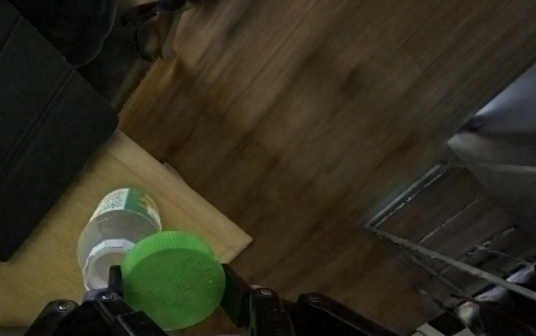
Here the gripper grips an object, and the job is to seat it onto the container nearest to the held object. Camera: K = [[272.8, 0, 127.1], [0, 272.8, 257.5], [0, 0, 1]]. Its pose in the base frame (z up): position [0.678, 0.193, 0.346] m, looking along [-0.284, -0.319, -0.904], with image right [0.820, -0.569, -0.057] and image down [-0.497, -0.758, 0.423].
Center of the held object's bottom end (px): (167, 273)
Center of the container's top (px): (116, 277)
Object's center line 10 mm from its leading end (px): (170, 283)
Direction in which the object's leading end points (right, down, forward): [-0.05, -0.53, 0.85]
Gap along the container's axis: 33 mm
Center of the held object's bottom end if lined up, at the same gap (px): (111, 302)
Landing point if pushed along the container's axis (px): (164, 252)
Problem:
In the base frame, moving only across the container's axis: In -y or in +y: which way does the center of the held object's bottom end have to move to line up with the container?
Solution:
+y
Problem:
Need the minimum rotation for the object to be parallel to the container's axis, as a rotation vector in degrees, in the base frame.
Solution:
[-9, -1, 0]
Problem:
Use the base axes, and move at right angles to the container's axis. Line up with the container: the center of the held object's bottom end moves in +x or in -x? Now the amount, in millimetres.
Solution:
-x, 41 mm
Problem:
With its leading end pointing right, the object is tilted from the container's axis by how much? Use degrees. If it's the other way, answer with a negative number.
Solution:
-6
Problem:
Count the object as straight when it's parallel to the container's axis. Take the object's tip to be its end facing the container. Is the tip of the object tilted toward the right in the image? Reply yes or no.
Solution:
no
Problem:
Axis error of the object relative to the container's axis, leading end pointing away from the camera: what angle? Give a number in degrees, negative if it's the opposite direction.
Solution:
-7
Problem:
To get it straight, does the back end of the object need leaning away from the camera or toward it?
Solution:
Toward the camera
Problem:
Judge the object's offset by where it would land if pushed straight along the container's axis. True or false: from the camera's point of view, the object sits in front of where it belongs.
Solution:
True
